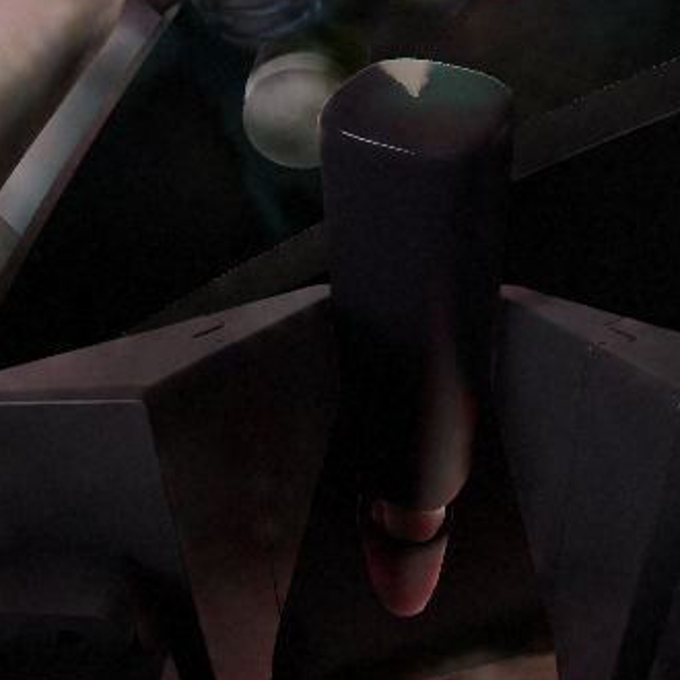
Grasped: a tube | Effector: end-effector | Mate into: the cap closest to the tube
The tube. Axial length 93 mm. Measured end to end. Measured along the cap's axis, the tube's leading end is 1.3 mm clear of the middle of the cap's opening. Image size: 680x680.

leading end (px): (414,518)
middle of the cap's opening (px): (404,509)
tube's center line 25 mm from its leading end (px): (414,445)
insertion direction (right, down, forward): [-0.02, 0.62, 0.78]
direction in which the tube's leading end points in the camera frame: [-0.01, 0.55, 0.84]
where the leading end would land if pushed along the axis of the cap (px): (414,522)
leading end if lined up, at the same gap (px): (404,505)

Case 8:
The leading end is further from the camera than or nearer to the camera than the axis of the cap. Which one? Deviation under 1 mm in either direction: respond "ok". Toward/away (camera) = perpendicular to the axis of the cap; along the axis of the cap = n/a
nearer

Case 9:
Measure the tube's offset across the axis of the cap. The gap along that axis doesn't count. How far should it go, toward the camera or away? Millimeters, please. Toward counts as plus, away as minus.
-3 mm

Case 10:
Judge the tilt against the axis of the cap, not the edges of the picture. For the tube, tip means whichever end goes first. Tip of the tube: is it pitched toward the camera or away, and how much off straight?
Away, 5.5°

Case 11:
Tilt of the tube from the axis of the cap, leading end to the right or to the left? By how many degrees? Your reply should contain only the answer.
1.0 deg right

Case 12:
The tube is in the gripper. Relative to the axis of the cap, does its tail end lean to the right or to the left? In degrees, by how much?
1.0 deg left
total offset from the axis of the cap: 4 mm
